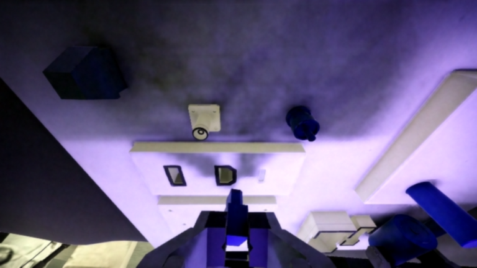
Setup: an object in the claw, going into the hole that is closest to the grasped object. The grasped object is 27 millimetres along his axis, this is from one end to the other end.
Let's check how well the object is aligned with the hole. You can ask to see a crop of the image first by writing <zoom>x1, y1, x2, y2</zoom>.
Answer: <zoom>150, 148, 270, 268</zoom>
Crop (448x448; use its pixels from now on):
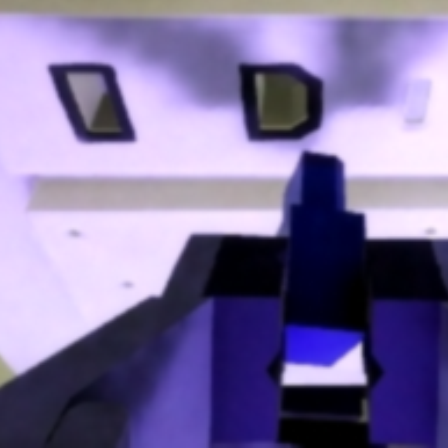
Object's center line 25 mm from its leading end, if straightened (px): x=313, y=328
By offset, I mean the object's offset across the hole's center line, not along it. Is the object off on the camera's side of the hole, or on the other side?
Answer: the other side
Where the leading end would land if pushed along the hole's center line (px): x=314, y=119
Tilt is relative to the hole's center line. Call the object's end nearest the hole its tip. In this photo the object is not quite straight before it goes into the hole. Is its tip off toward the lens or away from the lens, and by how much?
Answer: Toward the lens, 6°
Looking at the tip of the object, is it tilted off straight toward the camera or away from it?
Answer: Toward
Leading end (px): x=314, y=175
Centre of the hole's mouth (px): x=282, y=104
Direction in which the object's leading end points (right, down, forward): [0.01, -0.67, 0.74]
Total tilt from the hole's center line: 6°
